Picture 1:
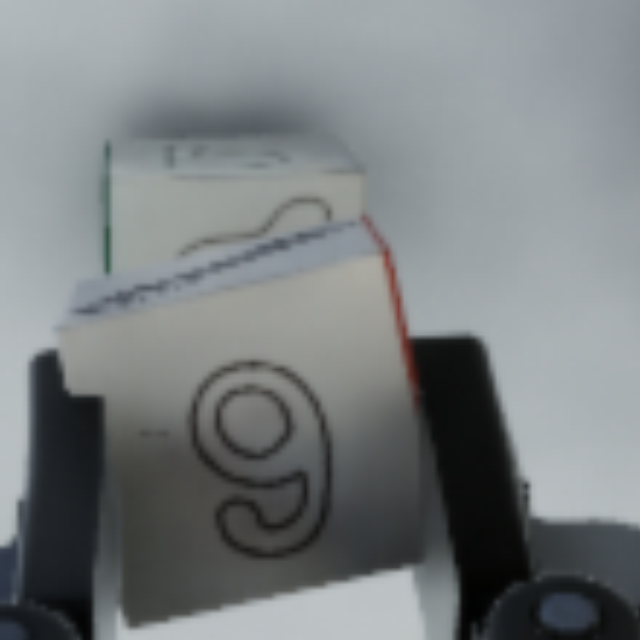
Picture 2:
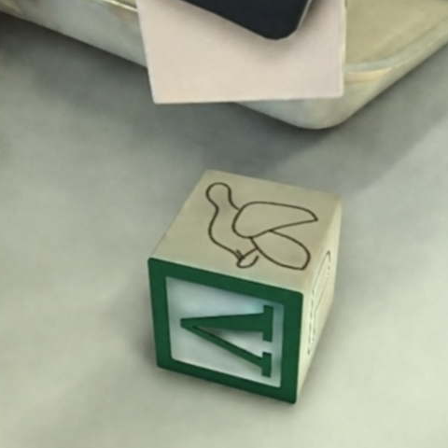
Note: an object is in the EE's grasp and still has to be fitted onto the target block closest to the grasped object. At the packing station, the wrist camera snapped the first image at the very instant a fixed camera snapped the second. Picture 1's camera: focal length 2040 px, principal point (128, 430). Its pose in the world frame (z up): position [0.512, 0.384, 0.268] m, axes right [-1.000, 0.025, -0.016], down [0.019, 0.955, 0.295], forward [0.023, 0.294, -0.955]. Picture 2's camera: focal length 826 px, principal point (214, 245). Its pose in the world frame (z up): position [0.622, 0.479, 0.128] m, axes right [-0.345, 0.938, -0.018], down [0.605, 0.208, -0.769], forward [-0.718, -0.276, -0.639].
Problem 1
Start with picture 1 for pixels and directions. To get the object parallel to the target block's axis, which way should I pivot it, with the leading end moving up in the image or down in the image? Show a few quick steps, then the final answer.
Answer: Leading end at (249, 383)
20 mm back along its center line: (255, 421)
If it were straight, that would be at (258, 441)
The difference has a component of 20.2 px up in the image
At about 10.18 px/mm, that's 20.2 / 10.18 = 2.0 mm
Its tail end leans asin(2.0 / 20) = 6° that way, so its leading end points down in the image
So: up
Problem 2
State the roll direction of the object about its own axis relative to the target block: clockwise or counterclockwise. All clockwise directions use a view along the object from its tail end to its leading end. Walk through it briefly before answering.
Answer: Across its leading end, its midline runs from (104, 417) to (395, 349)
Matched to the target block, that would run from (100, 386) to (398, 381)
So it's rolled about 12° counterclockwise
So: counterclockwise
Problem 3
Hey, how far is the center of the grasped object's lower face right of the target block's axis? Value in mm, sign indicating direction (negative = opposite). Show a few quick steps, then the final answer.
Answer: Leading end at (249, 383), target block at (235, 297)
Gap along the axis ≈ 35.3 mm
Pushed straight on, it lands at (237, 303)
Its miss has a component of 2.0 px right
Scale that way ≈ 8.35 px/mm
Offset = 2.0 / 8.35 = 0.2 mm
So: 0.2
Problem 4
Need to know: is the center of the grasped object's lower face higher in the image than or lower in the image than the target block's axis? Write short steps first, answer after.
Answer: Leading end at (249, 383), target block at (235, 297)
Gap along the axis ≈ 35.3 mm
Pushed straight on, it lands at (237, 303)
Its miss has a component of 6.0 px down in the image
Scale that way ≈ 8.13 px/mm
Offset = 6.0 / 8.13 = 0.7 mm
So: lower
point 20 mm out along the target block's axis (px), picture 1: (241, 339)
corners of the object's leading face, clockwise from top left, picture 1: (71, 282), (365, 213), (424, 483), (137, 548)
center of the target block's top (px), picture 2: (249, 225)
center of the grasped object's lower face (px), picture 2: (256, 56)
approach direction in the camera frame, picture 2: [0.02, 0.77, 0.64]
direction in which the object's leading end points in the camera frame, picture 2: [0.12, 0.78, 0.62]
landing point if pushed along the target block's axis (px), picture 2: (253, 225)
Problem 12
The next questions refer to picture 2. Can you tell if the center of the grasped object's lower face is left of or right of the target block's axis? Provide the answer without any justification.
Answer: right
